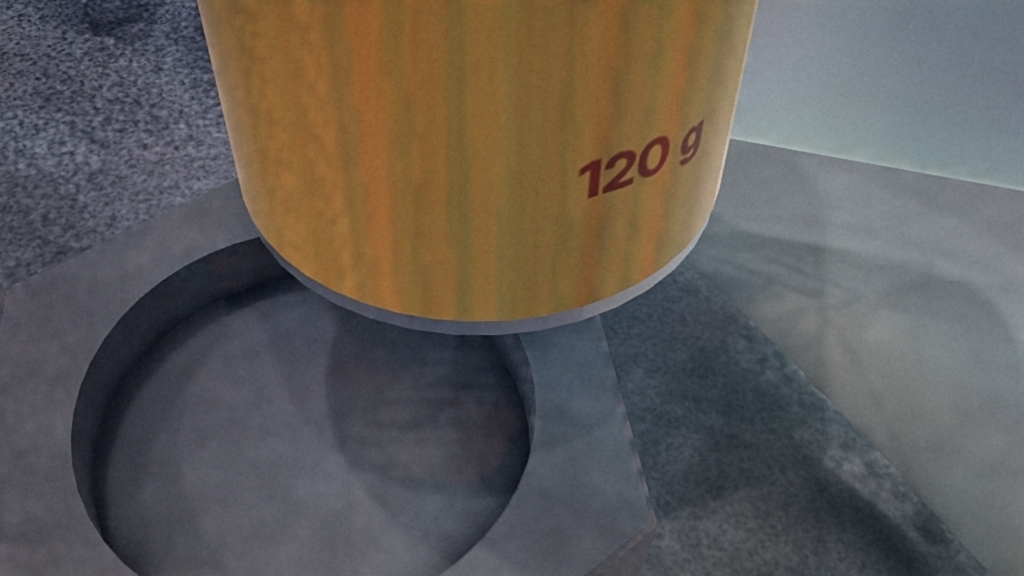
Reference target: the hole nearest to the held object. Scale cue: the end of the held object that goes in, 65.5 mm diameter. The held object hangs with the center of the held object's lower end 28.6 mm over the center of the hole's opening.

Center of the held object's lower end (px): (481, 159)
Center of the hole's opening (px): (309, 398)
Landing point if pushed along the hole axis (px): (475, 287)
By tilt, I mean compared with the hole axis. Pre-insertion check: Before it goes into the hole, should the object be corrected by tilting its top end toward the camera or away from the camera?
Its top end should be tilted 5° toward the camera.
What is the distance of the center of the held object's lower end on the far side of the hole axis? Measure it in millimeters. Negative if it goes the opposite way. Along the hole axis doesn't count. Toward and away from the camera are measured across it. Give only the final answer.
19.4
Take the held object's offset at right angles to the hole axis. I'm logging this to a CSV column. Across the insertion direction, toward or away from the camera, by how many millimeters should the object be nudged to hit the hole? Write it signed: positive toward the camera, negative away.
19.4
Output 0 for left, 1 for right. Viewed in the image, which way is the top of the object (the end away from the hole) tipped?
0
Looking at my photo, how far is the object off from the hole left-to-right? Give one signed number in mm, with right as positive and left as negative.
+26.0 mm
